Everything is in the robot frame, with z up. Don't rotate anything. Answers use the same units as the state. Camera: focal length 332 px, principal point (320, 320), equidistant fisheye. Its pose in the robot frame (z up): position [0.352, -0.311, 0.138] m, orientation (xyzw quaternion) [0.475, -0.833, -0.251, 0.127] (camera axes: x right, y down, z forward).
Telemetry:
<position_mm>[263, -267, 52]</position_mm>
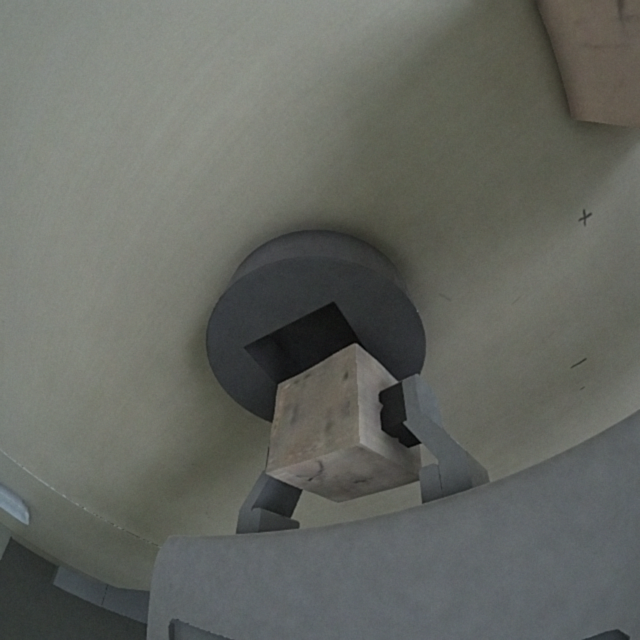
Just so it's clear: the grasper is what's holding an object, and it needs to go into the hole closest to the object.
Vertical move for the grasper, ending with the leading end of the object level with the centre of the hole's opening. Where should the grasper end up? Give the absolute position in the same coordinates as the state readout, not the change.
[263, -267, 44]

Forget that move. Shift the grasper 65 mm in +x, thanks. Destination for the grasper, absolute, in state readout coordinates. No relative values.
[328, -267, 52]
